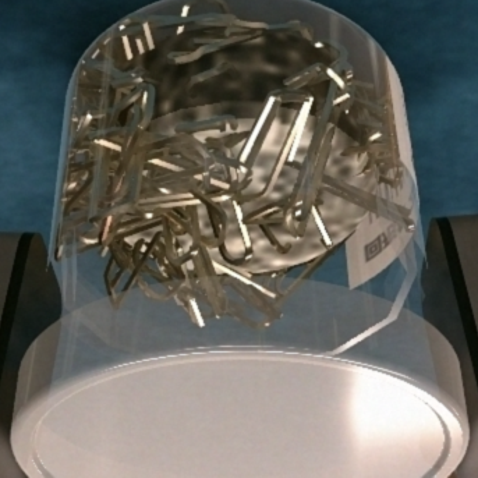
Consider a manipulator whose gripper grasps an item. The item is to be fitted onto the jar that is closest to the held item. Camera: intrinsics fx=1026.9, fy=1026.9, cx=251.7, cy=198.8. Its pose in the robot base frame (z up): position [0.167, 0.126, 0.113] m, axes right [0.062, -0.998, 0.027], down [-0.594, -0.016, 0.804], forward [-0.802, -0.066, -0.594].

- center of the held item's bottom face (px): [240, 393]
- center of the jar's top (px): [237, 289]
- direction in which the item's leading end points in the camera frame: [-0.01, -0.80, 0.60]
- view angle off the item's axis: 63.7°
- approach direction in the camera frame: [-0.03, -0.80, 0.59]
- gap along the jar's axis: 17.3 mm
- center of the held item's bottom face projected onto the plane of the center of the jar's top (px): [237, 281]
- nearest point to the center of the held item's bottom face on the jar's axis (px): [240, 401]
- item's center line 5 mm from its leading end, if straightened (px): [241, 429]
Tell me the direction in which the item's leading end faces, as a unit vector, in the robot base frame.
[-0.01, -0.01, -1.00]
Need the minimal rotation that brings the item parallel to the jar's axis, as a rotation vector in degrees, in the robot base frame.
[1, 0, 0]
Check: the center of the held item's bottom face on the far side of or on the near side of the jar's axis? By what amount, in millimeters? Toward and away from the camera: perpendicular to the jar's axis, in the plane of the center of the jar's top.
near side, 2.3 mm
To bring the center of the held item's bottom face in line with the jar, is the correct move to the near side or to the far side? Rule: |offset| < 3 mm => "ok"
ok
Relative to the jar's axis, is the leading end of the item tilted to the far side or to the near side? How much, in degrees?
far side, 0.5°
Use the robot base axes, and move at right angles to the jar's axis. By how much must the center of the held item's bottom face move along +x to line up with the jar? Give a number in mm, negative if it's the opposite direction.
-2.3
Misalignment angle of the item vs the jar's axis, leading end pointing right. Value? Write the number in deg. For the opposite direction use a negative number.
0.8
